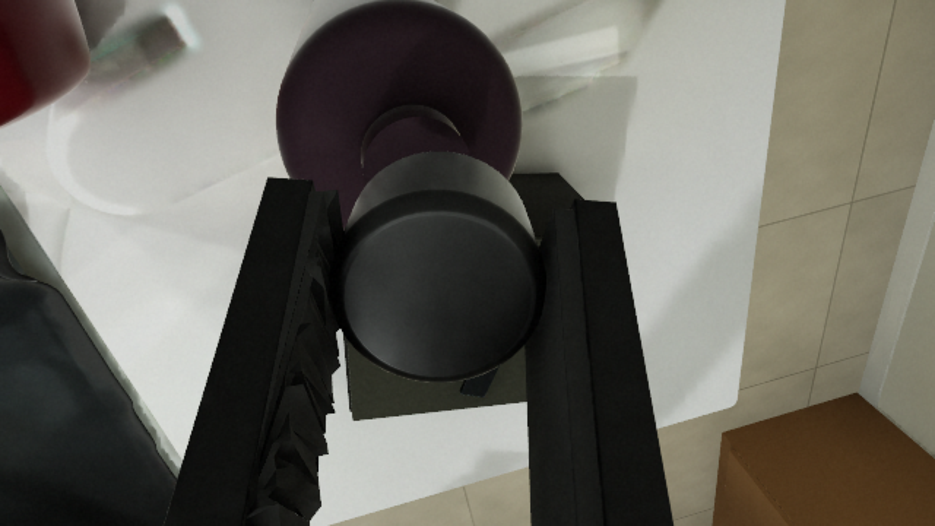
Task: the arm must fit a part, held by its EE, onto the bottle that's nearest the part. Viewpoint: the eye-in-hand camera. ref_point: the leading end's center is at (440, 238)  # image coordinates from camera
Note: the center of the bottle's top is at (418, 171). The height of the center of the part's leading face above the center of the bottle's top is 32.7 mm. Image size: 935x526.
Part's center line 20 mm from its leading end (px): (438, 290)
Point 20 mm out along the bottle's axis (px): (430, 204)
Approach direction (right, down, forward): [-0.20, -0.49, 0.85]
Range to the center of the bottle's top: 13.5 cm
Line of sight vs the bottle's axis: 21.3 degrees
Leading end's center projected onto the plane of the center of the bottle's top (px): (417, 177)
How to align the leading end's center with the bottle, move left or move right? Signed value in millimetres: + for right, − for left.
1
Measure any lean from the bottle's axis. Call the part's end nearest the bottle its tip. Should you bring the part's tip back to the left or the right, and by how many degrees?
The left, 8.5°
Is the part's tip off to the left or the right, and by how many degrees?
The right, 8.5°
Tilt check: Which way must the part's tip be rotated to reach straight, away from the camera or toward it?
The tip must be rotated 5.9° toward the camera.
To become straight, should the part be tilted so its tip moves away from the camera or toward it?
It should be tilted so its tip moves toward the camera.
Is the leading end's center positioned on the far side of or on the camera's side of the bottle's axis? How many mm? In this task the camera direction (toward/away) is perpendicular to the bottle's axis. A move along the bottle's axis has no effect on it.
Far side, 1 mm
